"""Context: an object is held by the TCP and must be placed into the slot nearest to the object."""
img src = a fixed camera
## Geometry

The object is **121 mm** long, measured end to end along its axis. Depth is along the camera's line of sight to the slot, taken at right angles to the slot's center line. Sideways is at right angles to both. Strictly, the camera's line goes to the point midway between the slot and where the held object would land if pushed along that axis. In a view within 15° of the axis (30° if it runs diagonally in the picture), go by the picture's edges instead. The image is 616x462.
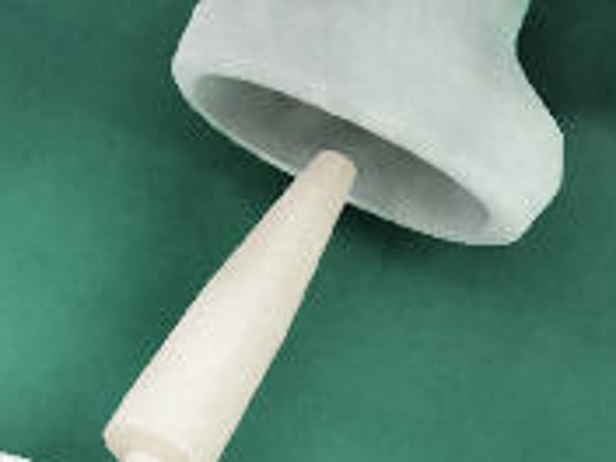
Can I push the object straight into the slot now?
Not yet. Swing the object's rear end 5° away from the camera, pivoting on its leading end. Then guide it straight in.
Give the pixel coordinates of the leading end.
[337, 164]
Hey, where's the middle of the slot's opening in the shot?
[341, 153]
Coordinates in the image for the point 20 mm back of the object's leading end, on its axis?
[189, 400]
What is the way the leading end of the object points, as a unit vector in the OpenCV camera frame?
[0.41, -0.73, 0.55]
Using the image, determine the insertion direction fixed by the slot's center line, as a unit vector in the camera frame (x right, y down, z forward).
[0.43, -0.76, 0.48]
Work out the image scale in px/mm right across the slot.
15.3
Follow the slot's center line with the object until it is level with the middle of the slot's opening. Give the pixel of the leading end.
[347, 149]
